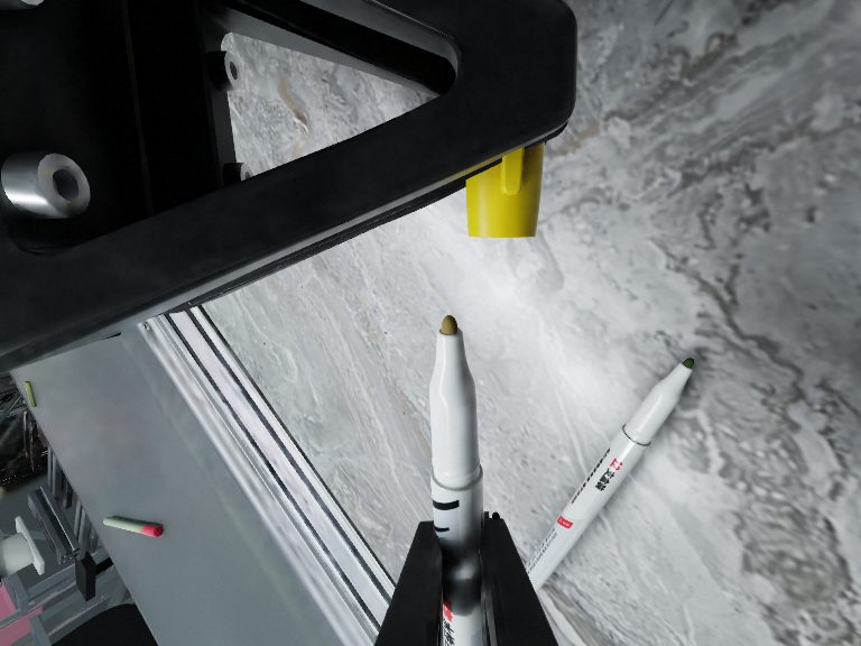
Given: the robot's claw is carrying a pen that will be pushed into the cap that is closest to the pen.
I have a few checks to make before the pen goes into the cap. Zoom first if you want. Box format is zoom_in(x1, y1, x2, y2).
zoom_in(320, 200, 670, 550)
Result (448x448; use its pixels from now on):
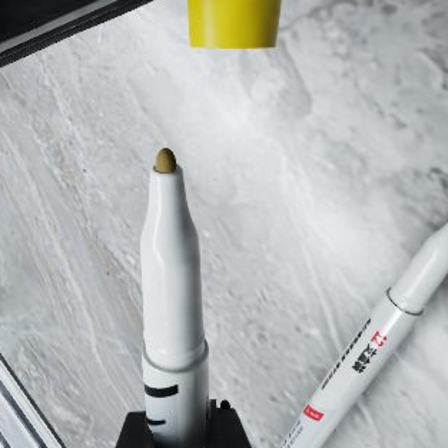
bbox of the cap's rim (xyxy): [194, 45, 270, 48]
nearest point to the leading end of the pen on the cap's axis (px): (228, 139)
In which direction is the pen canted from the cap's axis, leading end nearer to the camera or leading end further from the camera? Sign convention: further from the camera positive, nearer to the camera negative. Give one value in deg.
-12
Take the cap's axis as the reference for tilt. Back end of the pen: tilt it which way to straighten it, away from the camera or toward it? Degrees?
Toward the camera, 12°
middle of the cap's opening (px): (232, 47)
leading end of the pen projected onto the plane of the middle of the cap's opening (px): (166, 48)
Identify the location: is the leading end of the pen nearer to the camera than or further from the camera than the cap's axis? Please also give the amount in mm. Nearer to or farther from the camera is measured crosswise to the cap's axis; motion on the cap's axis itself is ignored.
Can't tell exactly from this view: somewhere between 14.0 mm nearer and 2.0 mm nearer. A closer look or another angle would help.
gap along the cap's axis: 12.0 mm
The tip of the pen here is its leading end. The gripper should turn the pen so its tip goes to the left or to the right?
So the tip goes to the right.
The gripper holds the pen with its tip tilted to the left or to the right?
The tip is tilted to the left.
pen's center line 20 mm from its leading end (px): (171, 279)
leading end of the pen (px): (165, 148)
